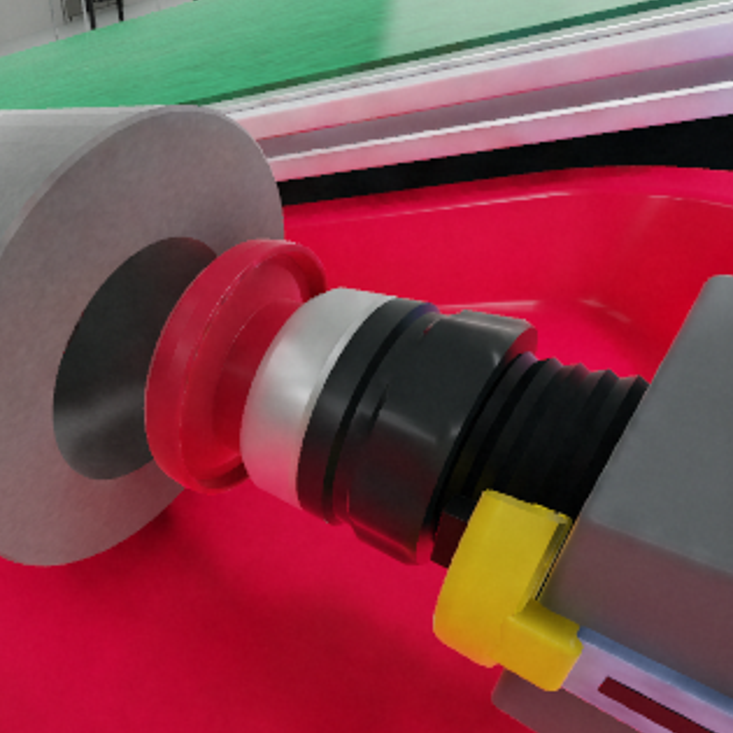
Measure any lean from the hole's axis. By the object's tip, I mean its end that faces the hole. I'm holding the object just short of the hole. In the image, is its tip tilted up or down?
Down
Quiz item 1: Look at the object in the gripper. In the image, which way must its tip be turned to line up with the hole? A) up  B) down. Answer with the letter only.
A
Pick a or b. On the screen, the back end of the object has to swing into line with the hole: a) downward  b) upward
a
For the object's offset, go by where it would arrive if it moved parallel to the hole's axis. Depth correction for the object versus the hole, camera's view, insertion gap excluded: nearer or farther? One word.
nearer
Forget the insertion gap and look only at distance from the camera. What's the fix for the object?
Move it toward the camera.
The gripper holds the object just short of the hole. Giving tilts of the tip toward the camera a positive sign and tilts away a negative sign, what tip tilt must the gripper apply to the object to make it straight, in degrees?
+2°
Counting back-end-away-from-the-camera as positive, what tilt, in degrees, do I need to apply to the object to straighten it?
2 degrees
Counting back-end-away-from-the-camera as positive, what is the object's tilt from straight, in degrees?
-2 degrees
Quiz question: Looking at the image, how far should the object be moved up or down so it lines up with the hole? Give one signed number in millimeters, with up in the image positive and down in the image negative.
-4.8 mm
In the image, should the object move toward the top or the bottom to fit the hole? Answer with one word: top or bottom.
bottom
